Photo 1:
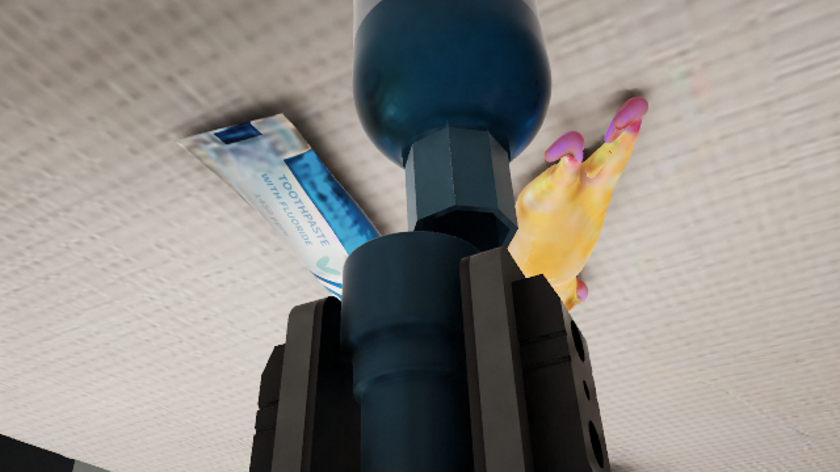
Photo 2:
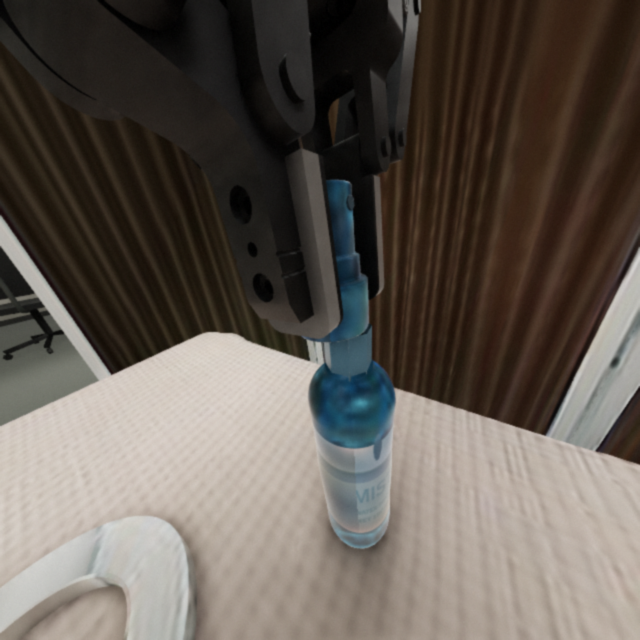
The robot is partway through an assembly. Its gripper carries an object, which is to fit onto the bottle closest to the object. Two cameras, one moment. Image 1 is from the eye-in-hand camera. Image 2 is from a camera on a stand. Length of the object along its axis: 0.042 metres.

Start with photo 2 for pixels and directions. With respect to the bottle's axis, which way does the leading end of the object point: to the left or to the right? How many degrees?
1 degree left

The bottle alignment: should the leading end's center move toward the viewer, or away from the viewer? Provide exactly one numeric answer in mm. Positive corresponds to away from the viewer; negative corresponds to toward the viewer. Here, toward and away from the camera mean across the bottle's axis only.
7.4

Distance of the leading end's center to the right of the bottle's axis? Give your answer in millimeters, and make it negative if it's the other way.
-5.2

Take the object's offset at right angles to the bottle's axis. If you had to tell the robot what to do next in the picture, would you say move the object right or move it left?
I'd say move it right.

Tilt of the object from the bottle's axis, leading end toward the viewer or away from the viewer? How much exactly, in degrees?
1 degree toward
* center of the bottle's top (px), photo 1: (462, 236)
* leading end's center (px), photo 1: (414, 267)
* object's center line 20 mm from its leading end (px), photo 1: (421, 374)
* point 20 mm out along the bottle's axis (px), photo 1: (471, 341)
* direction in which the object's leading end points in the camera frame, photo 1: [-0.06, -0.83, 0.56]
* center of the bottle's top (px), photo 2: (346, 325)
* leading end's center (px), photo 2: (332, 326)
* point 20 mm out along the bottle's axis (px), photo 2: (343, 274)
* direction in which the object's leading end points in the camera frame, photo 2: [0.09, 0.92, 0.39]
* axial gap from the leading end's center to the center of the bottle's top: 3.8 mm
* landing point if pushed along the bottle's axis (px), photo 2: (333, 336)
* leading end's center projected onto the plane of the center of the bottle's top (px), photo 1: (414, 248)

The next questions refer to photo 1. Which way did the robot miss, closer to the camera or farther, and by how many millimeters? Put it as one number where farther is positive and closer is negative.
+2.9 mm
